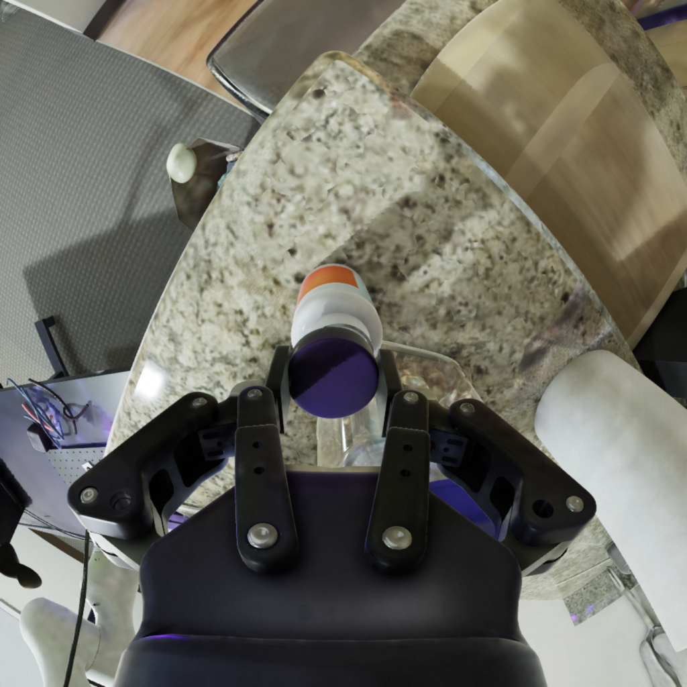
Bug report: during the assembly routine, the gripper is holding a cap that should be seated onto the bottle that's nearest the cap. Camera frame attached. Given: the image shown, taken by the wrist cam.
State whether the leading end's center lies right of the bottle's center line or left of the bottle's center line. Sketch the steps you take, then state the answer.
Leading end at (332, 366), bottle at (339, 356)
Gap along the axis ≈ 9.3 mm
Pushed straight on, it lands at (331, 357)
Its miss has a component of 7.5 px left
Scale that way ≈ 2.06 px/mm
Offset = 7.5 / 2.06 = 3.6 mm
Answer: left
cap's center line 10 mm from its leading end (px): (332, 377)
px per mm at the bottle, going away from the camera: 1.8
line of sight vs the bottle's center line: 27°
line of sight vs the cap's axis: 29°
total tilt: 1°
